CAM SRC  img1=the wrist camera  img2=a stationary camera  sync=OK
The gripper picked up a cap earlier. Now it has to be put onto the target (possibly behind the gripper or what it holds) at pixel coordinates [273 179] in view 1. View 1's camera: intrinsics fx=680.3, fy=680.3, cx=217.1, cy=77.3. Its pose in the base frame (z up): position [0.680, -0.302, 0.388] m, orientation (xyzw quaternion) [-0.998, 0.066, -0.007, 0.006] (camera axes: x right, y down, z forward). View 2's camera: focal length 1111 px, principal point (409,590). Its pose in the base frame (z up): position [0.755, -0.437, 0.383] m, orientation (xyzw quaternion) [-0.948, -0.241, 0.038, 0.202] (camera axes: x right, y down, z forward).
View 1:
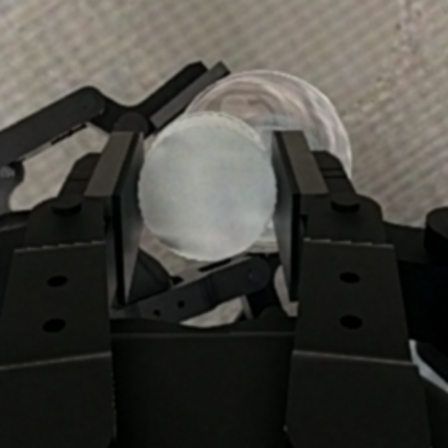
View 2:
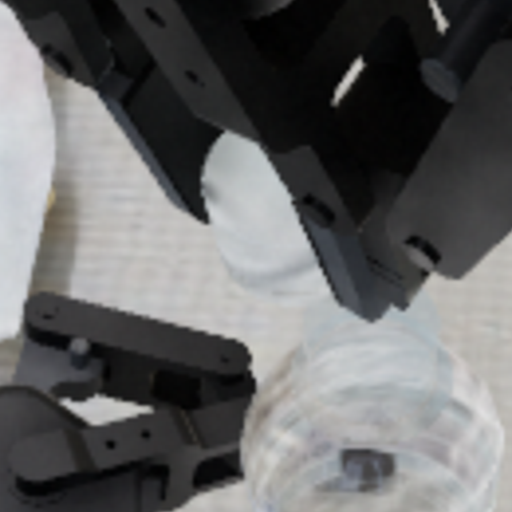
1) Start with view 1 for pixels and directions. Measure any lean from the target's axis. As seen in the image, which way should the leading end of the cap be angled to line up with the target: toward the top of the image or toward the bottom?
bottom
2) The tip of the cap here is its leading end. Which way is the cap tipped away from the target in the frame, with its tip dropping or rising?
rising
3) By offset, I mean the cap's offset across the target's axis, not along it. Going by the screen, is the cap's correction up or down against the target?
The correction is down on the screen.
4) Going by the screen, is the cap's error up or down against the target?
The error is up on the screen.
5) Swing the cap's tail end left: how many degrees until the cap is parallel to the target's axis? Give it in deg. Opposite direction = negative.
-1
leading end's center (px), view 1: (207,176)
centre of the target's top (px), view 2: (371,321)
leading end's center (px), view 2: (303,232)
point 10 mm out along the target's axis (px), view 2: (371,286)
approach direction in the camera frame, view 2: [-0.03, 0.40, 0.92]
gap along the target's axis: 10.2 mm
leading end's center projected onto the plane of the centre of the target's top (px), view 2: (307,271)
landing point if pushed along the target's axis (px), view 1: (207,170)
